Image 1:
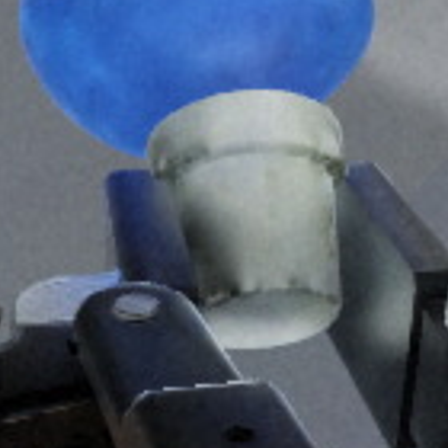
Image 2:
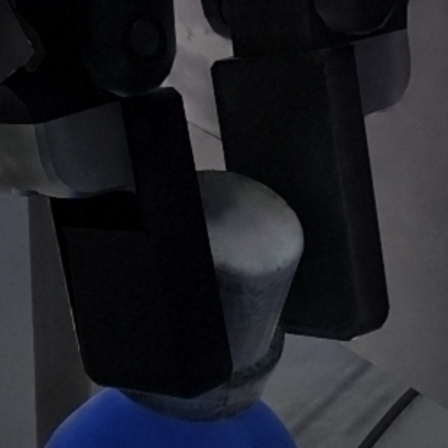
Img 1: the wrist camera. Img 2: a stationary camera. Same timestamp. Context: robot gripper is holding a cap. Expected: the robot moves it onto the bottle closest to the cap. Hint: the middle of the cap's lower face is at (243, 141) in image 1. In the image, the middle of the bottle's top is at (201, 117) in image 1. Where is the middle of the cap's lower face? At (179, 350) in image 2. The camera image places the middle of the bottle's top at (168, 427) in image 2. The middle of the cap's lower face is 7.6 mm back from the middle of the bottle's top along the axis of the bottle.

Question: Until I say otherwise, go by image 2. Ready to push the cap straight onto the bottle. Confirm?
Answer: Not yet. Swing the cap's tail end 14 degrees left and 2 degrees farther from the camera, pivoting on its leading end. Shift the cap 6.9 mm closer to the camera. Then guide it straight on.
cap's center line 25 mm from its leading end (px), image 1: (262, 322)
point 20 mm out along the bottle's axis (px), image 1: (192, 234)
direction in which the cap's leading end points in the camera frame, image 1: [0.03, -0.85, 0.53]
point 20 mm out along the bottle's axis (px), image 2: (172, 317)
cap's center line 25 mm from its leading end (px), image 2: (233, 218)
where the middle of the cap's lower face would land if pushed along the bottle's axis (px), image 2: (177, 391)
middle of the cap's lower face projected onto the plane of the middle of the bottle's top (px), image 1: (244, 99)
